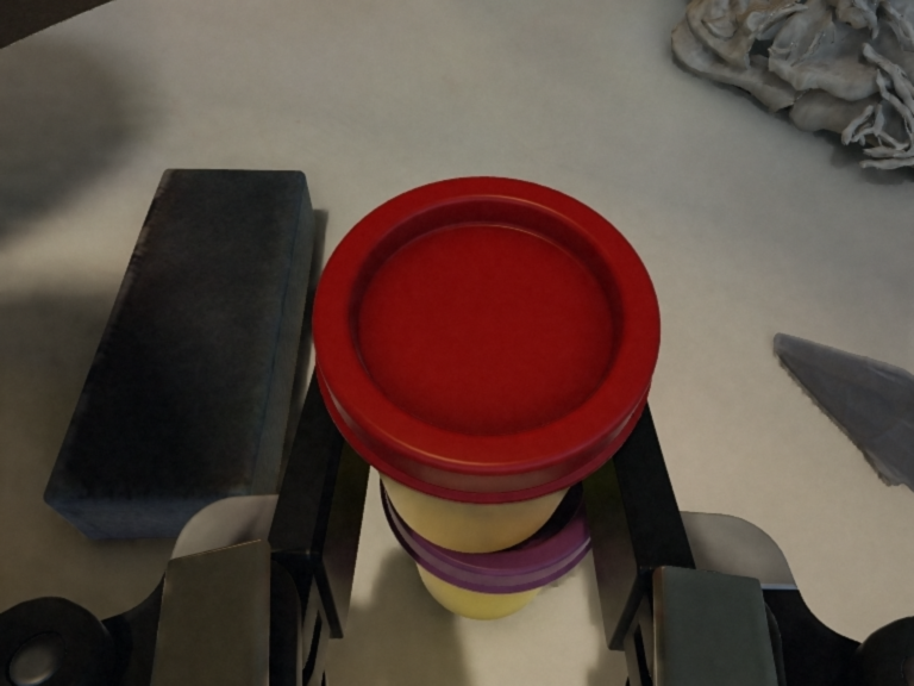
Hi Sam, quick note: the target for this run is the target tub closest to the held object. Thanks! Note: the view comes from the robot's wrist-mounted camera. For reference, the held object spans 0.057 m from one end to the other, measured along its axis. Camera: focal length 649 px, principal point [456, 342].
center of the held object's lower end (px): [474, 459]
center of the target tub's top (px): [497, 457]
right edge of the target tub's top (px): [613, 473]
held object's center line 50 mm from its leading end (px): [484, 332]
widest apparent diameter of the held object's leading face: 184 px
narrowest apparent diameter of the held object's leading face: 176 px
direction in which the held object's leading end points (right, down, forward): [0.00, 0.49, 0.87]
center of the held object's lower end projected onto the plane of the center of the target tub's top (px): [473, 468]
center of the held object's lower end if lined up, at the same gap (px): [498, 448]
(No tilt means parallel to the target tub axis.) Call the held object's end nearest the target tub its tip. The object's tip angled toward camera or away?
away
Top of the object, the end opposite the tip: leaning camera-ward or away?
Camera-ward
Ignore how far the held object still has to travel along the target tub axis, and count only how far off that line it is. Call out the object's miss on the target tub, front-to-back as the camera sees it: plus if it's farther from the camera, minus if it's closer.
-3 mm
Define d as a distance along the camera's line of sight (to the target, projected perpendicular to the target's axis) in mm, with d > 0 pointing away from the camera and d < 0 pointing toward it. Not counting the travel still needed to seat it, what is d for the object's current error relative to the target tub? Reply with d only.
-3
